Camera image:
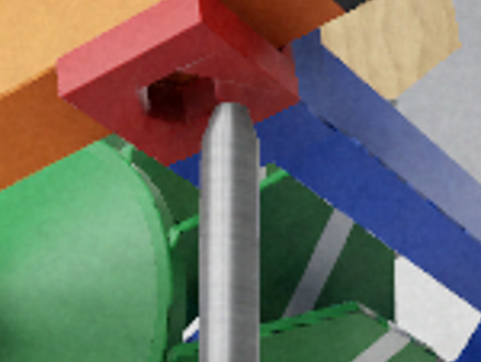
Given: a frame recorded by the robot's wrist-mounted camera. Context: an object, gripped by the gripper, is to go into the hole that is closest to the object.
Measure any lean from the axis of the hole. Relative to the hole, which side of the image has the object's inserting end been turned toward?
Right
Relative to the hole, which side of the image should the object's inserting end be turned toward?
Left
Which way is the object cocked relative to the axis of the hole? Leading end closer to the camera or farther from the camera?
closer
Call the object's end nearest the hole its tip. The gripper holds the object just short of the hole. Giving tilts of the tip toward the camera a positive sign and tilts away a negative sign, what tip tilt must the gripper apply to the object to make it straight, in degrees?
-14°
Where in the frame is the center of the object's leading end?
[230, 106]
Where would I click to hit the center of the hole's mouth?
[181, 100]
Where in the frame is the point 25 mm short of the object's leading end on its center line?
[228, 346]
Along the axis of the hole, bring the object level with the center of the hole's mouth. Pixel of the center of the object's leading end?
[228, 91]
